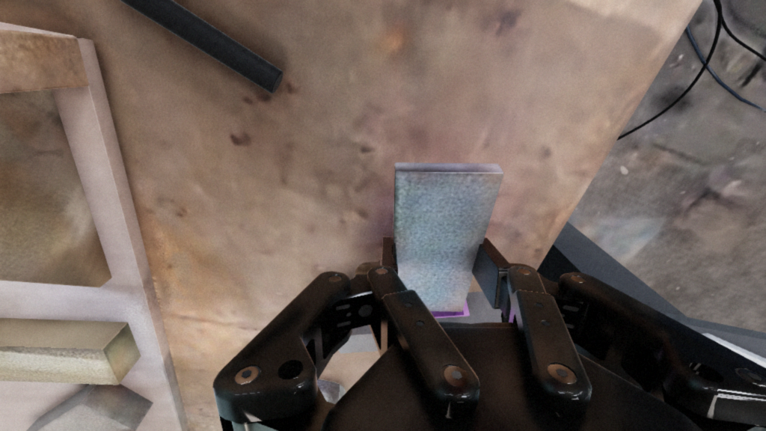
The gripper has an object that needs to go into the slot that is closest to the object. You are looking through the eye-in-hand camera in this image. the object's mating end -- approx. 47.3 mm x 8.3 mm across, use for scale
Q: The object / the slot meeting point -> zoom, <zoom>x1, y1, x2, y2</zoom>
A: <zoom>220, 120, 490, 390</zoom>
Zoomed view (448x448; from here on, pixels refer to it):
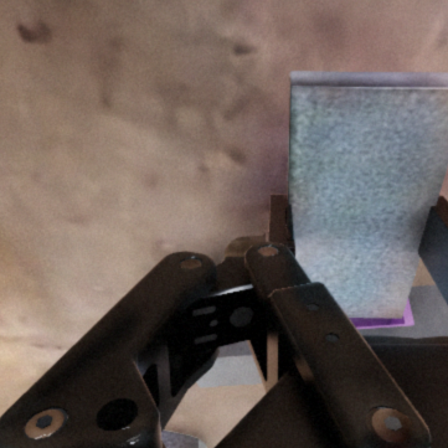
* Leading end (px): (342, 309)
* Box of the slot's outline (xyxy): [281, 297, 405, 332]
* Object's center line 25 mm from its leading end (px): (348, 272)
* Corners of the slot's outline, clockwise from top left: (281, 306), (399, 297), (405, 323), (283, 332)
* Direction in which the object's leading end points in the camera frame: [0.00, 0.76, 0.65]
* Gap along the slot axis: 6 mm
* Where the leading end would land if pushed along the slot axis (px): (341, 315)
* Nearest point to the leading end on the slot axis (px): (342, 309)
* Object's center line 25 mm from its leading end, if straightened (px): (346, 283)
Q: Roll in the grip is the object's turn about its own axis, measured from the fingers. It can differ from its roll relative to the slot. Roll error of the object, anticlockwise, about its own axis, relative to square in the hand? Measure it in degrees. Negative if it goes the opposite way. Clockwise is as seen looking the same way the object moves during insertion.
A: 0
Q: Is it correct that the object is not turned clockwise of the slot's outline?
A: No
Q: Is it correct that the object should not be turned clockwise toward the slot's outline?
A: Yes
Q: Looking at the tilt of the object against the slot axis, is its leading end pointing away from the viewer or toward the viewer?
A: Toward
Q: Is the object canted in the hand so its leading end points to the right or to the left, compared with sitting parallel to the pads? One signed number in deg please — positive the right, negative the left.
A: 0
